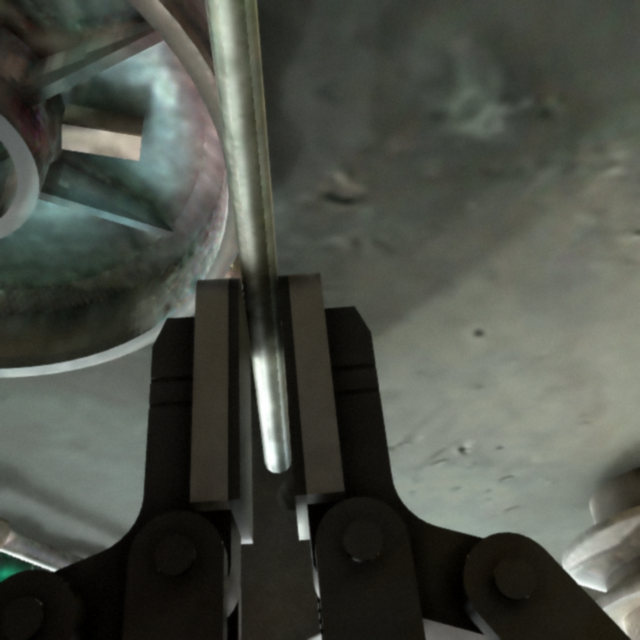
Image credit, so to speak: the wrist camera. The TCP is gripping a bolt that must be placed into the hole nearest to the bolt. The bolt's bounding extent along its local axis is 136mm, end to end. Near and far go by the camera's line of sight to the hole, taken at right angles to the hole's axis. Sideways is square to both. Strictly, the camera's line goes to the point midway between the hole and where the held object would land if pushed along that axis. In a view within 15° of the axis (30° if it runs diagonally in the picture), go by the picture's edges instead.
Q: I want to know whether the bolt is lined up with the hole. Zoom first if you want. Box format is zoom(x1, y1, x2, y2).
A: zoom(200, 350, 370, 520)
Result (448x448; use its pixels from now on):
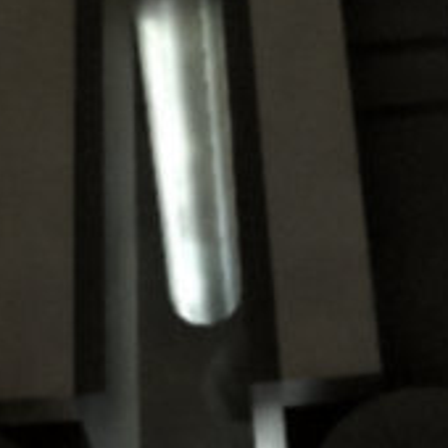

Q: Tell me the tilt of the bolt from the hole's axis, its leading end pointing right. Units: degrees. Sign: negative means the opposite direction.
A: -9

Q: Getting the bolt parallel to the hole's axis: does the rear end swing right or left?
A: left

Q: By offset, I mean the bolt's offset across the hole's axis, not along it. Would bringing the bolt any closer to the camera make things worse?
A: Yes

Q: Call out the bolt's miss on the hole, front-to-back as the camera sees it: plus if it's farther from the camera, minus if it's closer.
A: -1.5 mm

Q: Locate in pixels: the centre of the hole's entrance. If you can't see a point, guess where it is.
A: (249,379)

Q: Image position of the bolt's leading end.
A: (205,293)

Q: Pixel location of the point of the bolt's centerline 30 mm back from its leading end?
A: (184,85)

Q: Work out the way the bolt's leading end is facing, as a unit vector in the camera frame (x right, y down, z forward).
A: [0.01, 0.64, 0.77]

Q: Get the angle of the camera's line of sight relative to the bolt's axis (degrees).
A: 29°

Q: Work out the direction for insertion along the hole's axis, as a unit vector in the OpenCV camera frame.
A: [0.16, 0.61, 0.78]

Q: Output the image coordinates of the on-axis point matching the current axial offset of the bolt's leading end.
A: (204,276)

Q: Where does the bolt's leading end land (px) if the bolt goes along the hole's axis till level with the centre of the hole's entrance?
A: (250,394)

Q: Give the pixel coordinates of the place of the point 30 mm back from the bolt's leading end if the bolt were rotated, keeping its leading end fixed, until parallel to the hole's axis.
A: (119,99)
